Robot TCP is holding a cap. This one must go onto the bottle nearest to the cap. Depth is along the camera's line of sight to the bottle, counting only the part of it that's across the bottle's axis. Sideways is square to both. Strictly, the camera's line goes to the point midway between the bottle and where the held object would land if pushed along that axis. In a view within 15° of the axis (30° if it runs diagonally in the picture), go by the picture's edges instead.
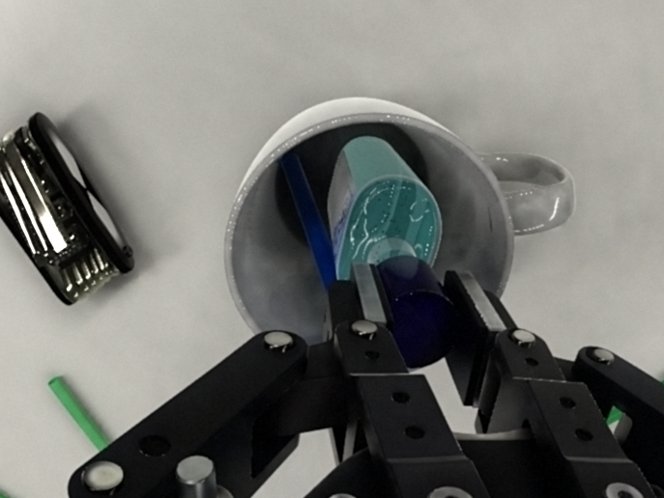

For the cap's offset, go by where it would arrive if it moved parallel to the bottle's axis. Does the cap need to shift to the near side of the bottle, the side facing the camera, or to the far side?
near

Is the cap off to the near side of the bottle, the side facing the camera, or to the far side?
far

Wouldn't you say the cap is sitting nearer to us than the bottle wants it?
No
